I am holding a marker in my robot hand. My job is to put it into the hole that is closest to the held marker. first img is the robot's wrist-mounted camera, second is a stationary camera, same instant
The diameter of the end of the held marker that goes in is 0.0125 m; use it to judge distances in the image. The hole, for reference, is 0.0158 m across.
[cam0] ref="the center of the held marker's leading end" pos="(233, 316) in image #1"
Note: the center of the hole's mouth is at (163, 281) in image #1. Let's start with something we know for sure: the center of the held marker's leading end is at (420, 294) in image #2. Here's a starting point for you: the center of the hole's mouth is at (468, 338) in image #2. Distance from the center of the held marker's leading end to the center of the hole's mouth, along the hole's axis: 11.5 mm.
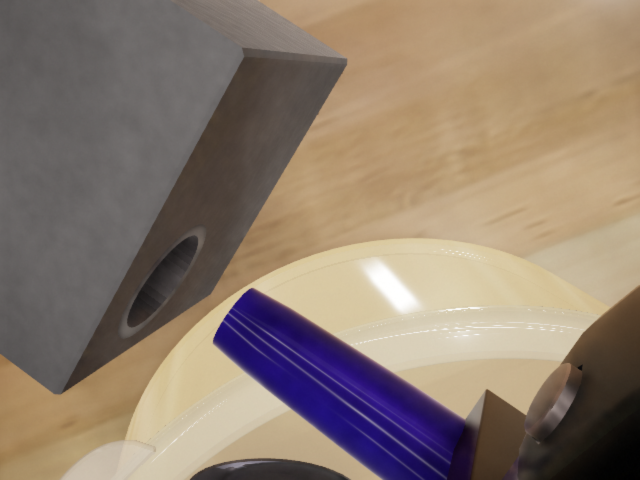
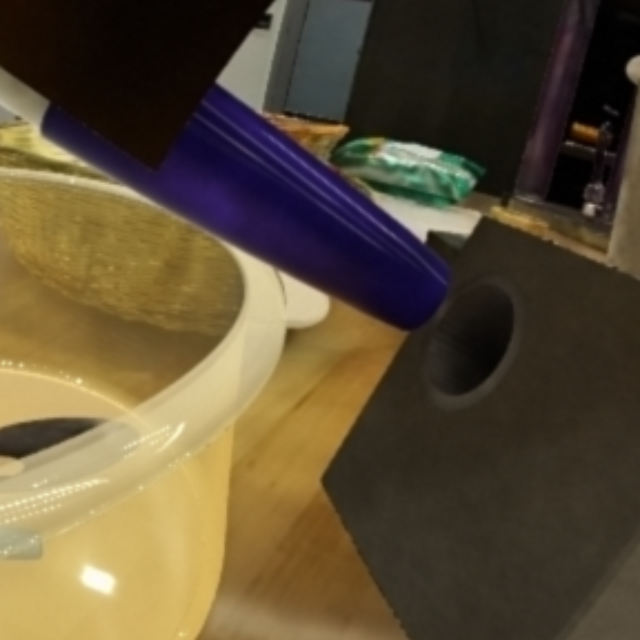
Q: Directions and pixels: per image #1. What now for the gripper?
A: Tilt the marker's rear end 3° to the far side, pivoting on its leading end. Shift the marker 1.7 mm toward the bottom of the picture and 3.2 mm to the far side. Then slide it straight in.

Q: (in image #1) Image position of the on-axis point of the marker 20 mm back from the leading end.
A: (355, 401)

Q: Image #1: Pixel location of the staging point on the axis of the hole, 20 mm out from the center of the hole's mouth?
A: (278, 363)

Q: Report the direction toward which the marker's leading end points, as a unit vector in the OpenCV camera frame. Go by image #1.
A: [-0.82, -0.55, 0.15]

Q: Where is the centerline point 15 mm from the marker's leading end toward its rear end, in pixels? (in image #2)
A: (316, 228)

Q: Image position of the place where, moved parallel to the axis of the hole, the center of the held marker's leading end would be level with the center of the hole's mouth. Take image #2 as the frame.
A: (488, 333)

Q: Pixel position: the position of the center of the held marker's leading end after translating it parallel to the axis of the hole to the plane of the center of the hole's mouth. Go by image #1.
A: (166, 268)

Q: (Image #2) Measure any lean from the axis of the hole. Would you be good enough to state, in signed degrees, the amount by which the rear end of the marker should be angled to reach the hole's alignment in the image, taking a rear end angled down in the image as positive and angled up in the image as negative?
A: +2°

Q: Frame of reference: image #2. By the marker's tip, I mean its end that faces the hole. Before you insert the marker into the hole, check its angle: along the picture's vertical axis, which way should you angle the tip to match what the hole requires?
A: Up
